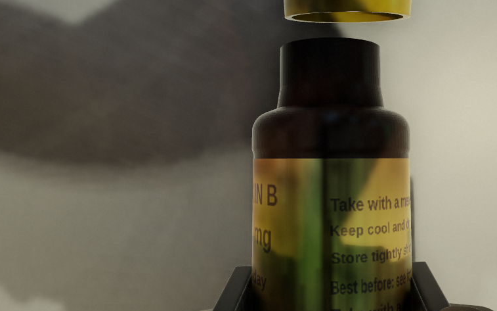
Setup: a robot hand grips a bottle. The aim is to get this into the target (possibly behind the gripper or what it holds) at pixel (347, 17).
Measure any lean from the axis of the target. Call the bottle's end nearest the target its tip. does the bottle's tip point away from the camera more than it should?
yes
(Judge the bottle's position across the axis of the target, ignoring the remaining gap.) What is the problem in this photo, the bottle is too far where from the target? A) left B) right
A
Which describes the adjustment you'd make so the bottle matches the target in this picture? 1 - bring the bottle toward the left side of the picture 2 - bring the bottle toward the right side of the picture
2
